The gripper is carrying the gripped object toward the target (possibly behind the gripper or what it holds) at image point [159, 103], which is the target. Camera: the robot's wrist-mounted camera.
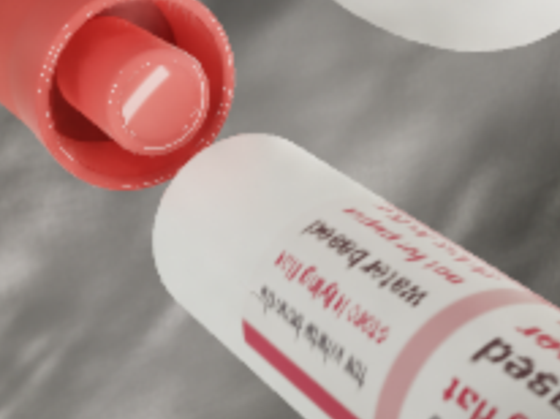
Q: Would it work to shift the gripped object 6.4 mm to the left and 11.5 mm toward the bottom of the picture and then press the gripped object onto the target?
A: No. That move goes the wrong way. Move the gripped object 6.4 mm to the left and 11.5 mm toward the top of the picture. Then push it straight on.
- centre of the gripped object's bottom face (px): [239, 224]
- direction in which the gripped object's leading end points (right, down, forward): [-0.49, -0.18, 0.85]
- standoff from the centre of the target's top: 2.1 mm
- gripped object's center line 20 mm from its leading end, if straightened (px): [345, 303]
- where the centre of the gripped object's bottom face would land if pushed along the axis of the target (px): [230, 217]
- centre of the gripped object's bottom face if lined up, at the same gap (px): [169, 109]
